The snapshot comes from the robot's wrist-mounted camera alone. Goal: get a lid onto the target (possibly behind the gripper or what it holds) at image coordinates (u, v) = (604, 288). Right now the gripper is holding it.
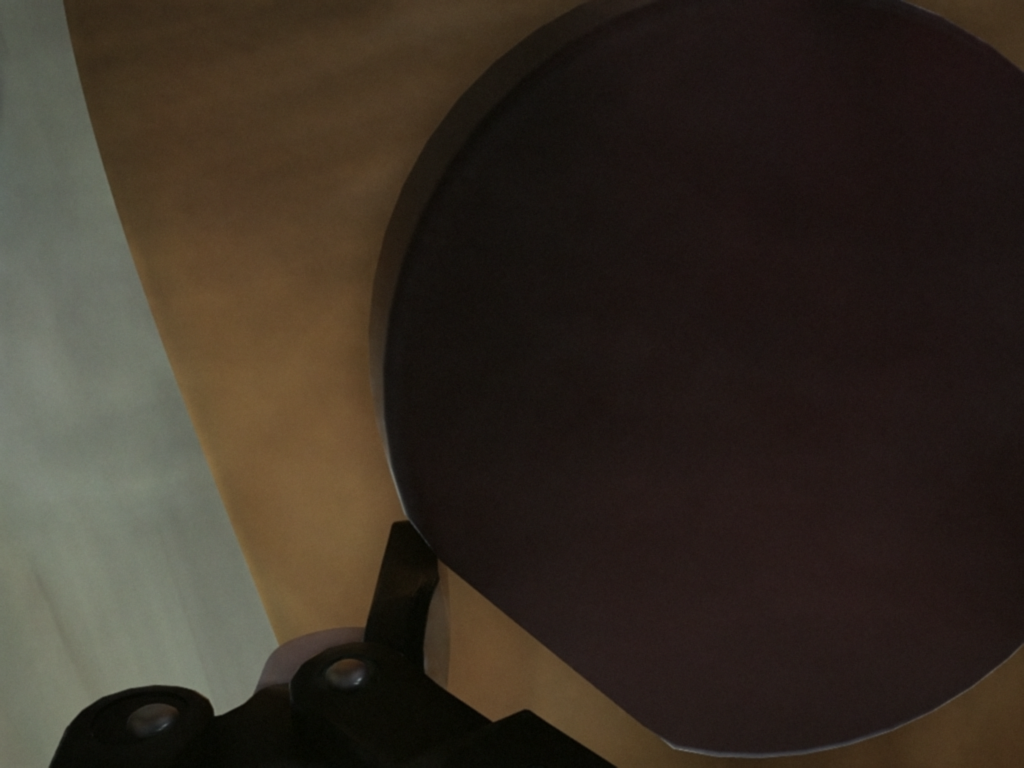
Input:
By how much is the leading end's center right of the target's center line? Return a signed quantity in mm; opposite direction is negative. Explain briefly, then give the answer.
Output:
Leading end at (718, 365), target at (604, 288)
Gap along the axis ≈ 33.5 mm
Pushed straight on, it lands at (658, 326)
Its miss has a component of 54.5 px right
Scale that way ≈ 5.92 px/mm
Offset = 54.5 / 5.92 = 9.2 mm
Final answer: 9.2
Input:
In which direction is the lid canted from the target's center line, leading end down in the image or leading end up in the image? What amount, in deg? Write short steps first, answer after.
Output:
Leading end at (718, 365)
10 mm back along its center line: (735, 387)
If it were straight, that would be at (741, 380)
The difference has a component of 7.2 px down in the image
At about 7.66 px/mm, that's 7.2 / 7.66 = 0.9 mm
Its rear end leans asin(0.9 / 10) = 5° that way, so its leading end points up in the image
Final answer: up, 5°
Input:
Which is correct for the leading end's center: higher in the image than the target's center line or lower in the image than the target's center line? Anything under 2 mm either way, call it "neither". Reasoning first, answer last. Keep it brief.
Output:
Leading end at (718, 365), target at (604, 288)
Gap along the axis ≈ 33.5 mm
Pushed straight on, it lands at (658, 326)
Its miss has a component of 39.1 px down in the image
Scale that way ≈ 5.99 px/mm
Offset = 39.1 / 5.99 = 6.5 mm
Final answer: lower
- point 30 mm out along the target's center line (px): (647, 315)
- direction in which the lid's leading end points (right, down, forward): [-0.03, -0.30, 0.95]
